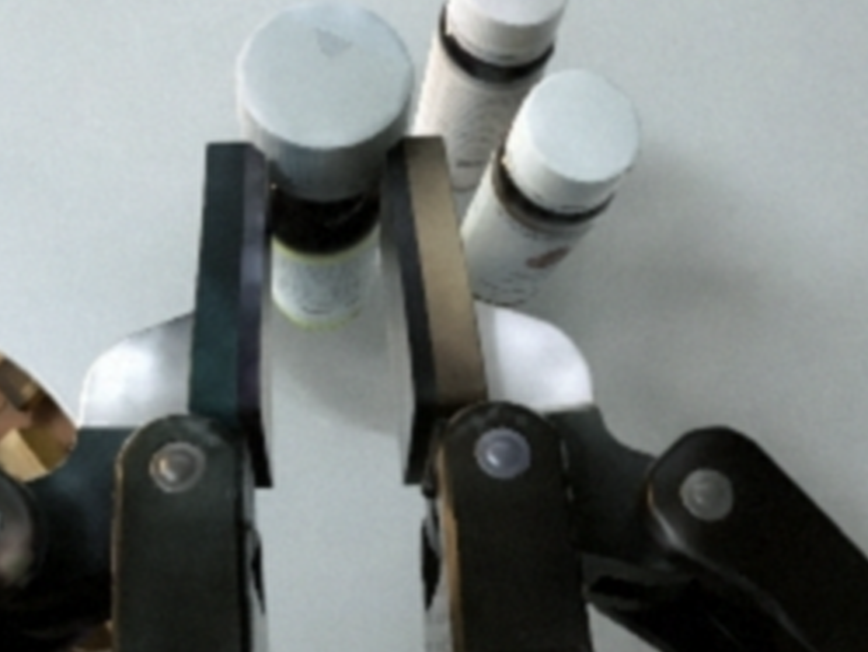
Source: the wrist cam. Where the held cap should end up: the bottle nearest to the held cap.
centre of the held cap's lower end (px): (323, 126)
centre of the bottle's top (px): (320, 170)
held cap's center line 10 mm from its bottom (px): (324, 86)
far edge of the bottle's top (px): (321, 126)
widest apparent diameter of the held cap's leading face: 165 px
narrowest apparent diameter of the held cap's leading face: 143 px
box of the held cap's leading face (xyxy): [241, 57, 405, 201]
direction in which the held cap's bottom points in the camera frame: [-0.03, 0.44, 0.90]
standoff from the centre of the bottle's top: 31.5 mm
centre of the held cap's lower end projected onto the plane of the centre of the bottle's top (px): (322, 210)
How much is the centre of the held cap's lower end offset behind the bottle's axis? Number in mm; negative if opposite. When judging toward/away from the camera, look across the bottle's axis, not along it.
-7.1
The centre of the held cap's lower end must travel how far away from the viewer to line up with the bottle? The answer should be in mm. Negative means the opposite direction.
7.1
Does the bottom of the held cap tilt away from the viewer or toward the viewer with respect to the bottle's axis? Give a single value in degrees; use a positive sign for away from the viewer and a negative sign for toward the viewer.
-3
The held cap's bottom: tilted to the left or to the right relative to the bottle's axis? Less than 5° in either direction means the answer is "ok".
ok
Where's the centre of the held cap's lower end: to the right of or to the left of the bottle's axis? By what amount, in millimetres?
0.4 mm right
